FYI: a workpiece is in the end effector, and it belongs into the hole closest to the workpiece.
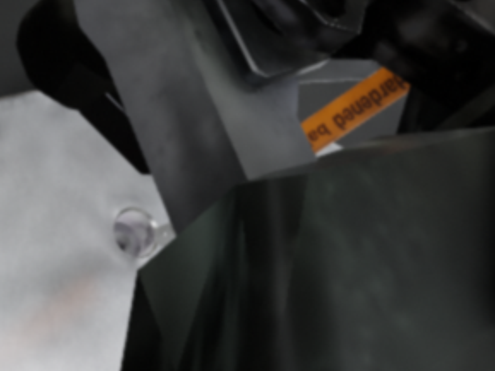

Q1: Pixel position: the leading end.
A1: (161, 238)
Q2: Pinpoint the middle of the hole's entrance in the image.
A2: (136, 232)
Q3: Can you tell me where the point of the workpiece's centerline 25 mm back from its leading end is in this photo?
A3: (228, 192)
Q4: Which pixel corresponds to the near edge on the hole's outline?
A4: (119, 243)
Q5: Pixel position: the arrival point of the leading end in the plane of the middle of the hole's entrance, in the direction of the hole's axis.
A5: (146, 248)
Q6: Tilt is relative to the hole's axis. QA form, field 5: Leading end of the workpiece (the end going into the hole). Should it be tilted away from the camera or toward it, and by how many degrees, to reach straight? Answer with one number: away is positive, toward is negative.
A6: -2.1°
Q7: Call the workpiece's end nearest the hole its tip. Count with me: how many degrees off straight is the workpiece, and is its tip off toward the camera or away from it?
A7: 2.1 degrees, away from the camera.
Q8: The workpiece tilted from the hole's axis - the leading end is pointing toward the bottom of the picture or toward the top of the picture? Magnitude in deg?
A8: 0.4° up
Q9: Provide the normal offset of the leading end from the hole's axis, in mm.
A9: 4.7
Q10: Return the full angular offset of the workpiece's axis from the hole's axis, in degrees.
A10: 2.1
